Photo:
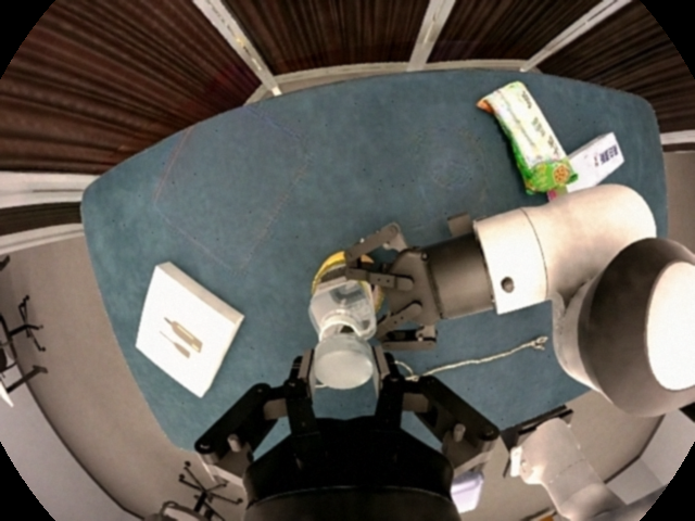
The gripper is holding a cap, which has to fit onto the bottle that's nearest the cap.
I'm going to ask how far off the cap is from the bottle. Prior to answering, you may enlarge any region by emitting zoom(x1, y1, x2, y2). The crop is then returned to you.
zoom(300, 280, 410, 390)
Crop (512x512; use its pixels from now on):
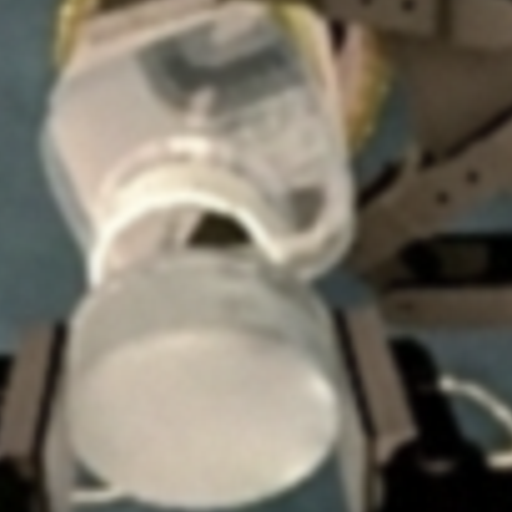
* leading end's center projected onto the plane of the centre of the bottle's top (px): (210, 252)
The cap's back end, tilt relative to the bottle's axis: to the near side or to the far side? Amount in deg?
14 degrees to the far side
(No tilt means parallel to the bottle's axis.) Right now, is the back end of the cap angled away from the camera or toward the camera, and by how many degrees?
Away from the camera, 14 degrees
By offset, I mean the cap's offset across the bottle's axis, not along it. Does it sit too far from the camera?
No.
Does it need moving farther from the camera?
Yes.
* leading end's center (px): (200, 343)
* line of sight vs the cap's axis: 46 degrees
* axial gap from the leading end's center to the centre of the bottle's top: 30.9 mm
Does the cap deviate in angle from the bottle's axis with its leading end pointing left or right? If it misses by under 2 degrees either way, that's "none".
left
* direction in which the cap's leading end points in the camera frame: [-0.05, -0.44, 0.90]
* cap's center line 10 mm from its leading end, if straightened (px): (197, 377)
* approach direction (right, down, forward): [0.04, -0.20, 0.98]
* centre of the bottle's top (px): (186, 281)
